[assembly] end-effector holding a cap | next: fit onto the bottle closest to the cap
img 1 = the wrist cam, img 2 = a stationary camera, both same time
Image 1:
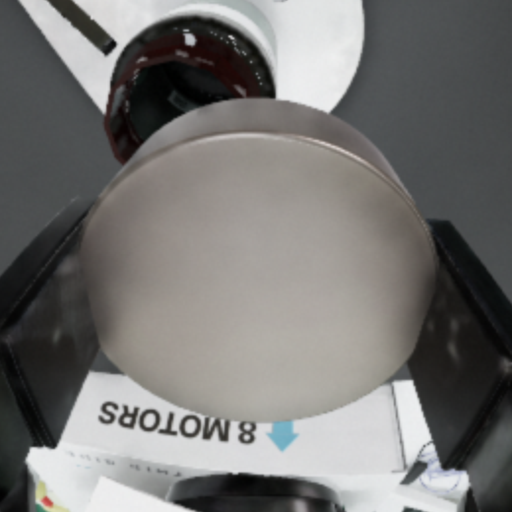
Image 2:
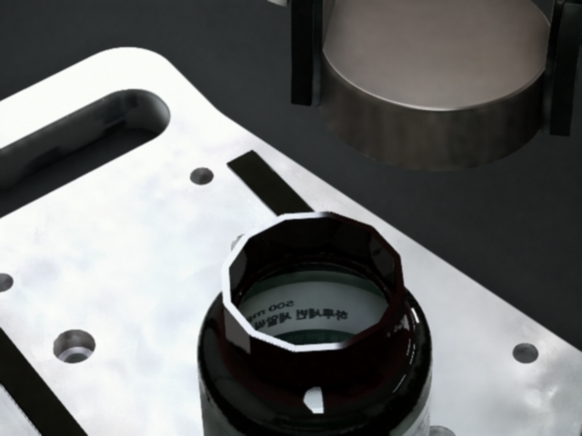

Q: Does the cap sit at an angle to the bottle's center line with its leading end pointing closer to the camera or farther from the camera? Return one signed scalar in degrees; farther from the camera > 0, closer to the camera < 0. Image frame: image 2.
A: -6.3
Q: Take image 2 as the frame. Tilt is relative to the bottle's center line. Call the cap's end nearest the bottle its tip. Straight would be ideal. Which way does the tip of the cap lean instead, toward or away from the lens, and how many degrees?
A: Toward the lens, 6.3°
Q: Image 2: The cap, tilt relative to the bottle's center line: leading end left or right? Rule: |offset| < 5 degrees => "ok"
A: ok
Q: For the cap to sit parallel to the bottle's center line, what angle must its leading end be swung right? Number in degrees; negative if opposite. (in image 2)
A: 1.1
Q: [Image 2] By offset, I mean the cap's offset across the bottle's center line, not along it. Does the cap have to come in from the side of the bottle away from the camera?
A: Yes
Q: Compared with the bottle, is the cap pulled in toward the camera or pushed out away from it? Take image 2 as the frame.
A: Pushed out
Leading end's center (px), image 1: (258, 249)
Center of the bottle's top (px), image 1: (174, 128)
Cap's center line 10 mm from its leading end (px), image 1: (256, 282)
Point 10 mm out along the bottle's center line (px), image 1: (167, 141)
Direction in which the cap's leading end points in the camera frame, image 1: [0.04, -0.43, 0.90]
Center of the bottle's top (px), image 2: (312, 279)
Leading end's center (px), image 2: (432, 97)
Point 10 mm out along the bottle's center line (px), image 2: (311, 254)
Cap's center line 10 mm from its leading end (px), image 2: (434, 63)
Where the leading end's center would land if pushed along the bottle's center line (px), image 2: (425, 274)
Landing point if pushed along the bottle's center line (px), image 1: (267, 115)
